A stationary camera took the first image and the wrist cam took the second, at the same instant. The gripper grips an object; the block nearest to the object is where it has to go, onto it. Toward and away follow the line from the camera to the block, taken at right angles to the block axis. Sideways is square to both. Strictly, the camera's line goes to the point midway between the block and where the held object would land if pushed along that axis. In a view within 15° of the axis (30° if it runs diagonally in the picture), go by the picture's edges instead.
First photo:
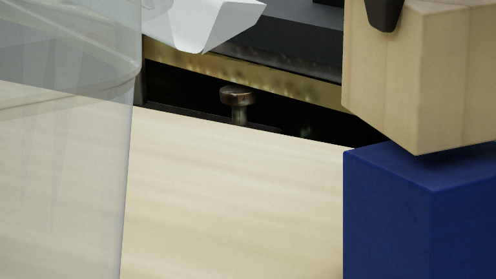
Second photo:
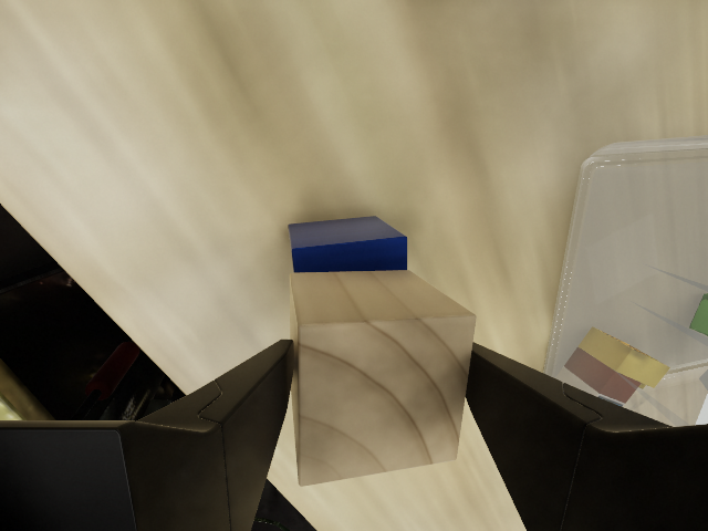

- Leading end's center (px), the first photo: (438, 118)
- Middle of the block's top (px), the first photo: (444, 156)
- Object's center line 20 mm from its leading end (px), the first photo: (441, 65)
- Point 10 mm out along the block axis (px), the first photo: (444, 129)
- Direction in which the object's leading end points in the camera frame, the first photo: [-0.01, 0.92, 0.39]
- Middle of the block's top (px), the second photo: (354, 296)
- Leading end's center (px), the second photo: (350, 327)
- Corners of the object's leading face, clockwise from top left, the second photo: (289, 272), (410, 269), (401, 374), (290, 386)
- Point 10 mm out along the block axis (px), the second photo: (359, 306)
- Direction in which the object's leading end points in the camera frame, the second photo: [-0.23, -0.25, 0.94]
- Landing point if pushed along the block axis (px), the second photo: (345, 316)
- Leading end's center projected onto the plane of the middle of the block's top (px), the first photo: (438, 146)

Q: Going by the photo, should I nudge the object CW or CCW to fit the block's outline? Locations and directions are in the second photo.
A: Nudge it 6° CCW.

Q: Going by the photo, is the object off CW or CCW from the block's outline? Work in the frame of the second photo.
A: It's off 6° CW.

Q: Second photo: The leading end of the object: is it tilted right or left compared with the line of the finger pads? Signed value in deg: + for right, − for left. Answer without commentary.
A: -11

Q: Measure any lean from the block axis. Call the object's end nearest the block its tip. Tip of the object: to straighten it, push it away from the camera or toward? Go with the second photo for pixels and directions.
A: Toward

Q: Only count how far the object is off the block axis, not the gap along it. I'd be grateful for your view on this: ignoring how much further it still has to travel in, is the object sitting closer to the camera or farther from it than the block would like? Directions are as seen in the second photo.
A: farther

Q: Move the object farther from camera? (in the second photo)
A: No

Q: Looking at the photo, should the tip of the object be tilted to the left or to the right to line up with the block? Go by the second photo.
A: To the right.

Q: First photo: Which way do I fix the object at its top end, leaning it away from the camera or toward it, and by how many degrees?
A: Away from the camera, 4°

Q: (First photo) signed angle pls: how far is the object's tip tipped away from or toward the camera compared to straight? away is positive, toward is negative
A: +4°
